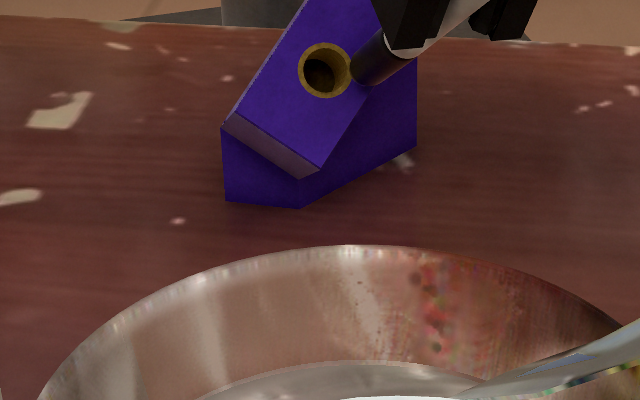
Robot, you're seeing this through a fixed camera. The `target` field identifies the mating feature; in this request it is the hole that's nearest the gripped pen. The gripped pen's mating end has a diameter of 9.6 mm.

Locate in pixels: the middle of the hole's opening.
(325, 70)
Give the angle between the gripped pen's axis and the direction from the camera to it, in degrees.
23°
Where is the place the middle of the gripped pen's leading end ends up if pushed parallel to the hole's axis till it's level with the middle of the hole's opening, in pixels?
(362, 72)
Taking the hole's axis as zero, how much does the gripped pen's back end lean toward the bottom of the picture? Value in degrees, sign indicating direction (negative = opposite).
-7
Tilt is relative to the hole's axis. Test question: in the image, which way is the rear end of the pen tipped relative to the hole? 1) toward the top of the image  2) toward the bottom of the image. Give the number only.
1
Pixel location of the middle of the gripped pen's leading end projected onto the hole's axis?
(326, 69)
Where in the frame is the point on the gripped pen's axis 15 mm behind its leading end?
(384, 54)
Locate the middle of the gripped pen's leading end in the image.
(363, 71)
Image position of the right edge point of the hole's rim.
(347, 70)
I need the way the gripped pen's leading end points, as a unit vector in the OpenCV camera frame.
[-0.28, 0.17, 0.95]
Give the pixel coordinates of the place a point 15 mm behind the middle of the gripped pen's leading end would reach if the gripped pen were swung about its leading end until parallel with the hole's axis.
(376, 62)
